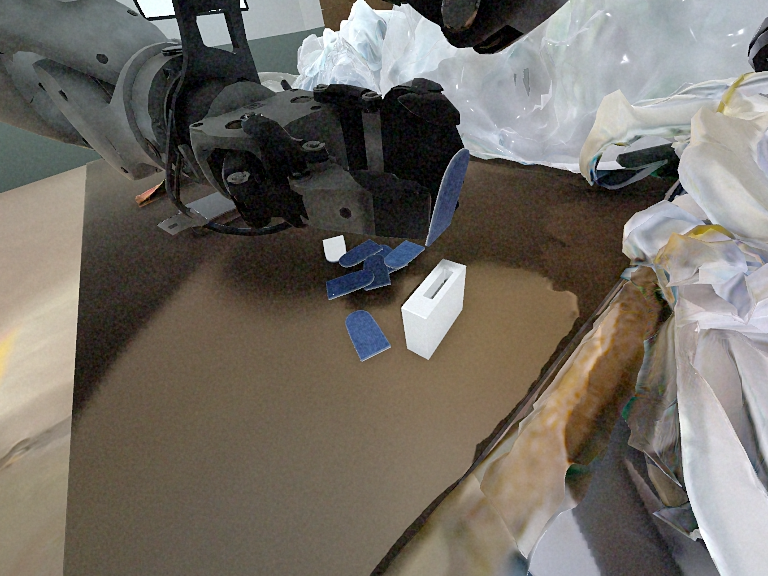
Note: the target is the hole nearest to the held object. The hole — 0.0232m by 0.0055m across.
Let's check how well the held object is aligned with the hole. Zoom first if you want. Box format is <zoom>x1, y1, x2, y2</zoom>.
<zoom>330, 90, 580, 340</zoom>
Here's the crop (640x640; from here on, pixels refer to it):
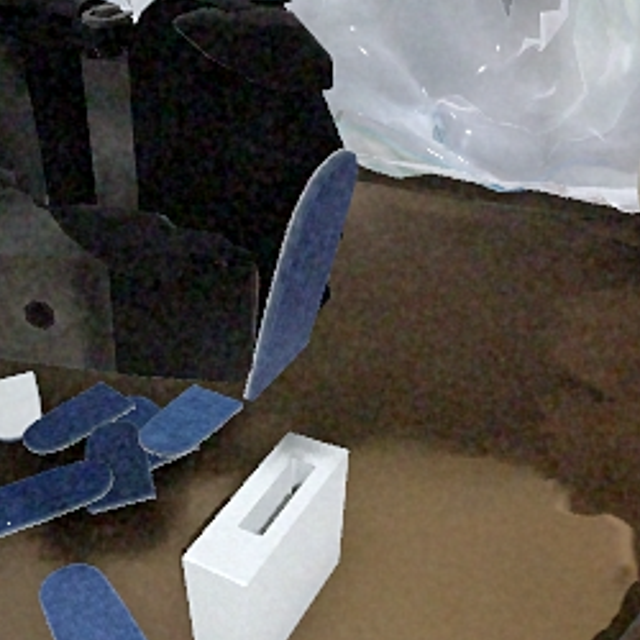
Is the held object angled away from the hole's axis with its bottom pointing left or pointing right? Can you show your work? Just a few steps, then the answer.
Bottom at [276, 370]
30 mm back along its center line: [322, 206]
If it were straight, that would be at [276, 192]
The difference has a component of 45.9 px right
At about 7.34 px/mm, that's 45.9 / 7.34 = 6.3 mm
Its top leans asin(6.3 / 30) = 12° that way, so its bottom points left
Answer: left
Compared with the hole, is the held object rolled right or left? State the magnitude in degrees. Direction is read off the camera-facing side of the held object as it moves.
left, 1°
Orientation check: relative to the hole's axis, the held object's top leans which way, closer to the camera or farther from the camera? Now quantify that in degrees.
closer, 8°
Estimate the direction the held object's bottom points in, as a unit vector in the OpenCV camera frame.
[-0.05, 0.59, 0.80]
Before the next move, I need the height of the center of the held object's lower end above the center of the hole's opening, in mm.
30.3 mm
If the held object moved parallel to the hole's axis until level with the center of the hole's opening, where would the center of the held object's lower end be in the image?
[277, 496]
